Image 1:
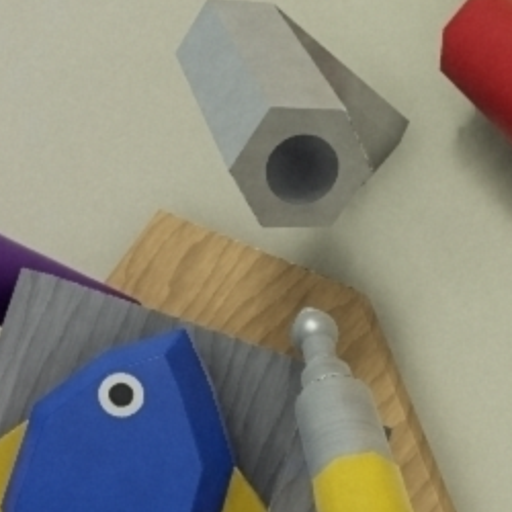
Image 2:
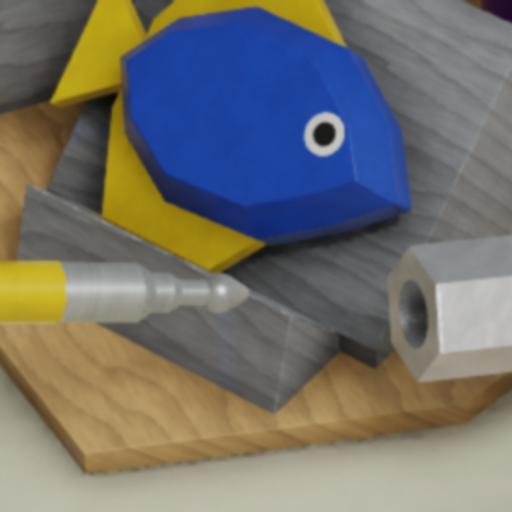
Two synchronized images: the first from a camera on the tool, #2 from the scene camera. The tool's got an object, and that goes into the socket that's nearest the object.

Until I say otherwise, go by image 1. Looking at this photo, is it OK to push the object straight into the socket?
No. Swing the object's rear end 6 degrees right, pivoting on its leading end. Move the object 8 mm right and 4 mm to the near side. Then guide it straight in.
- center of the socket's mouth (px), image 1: (302, 170)
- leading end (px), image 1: (308, 312)
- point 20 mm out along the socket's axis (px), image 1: (344, 244)
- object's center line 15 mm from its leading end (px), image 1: (329, 389)
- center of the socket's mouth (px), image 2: (413, 314)
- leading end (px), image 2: (247, 292)
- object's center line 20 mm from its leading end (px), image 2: (121, 292)
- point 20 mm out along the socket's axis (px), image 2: (291, 327)
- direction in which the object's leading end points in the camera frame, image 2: [0.94, -0.01, 0.35]
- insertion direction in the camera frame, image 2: [0.92, -0.11, 0.37]
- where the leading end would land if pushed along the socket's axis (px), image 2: (391, 277)
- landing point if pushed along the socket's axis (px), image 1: (263, 218)
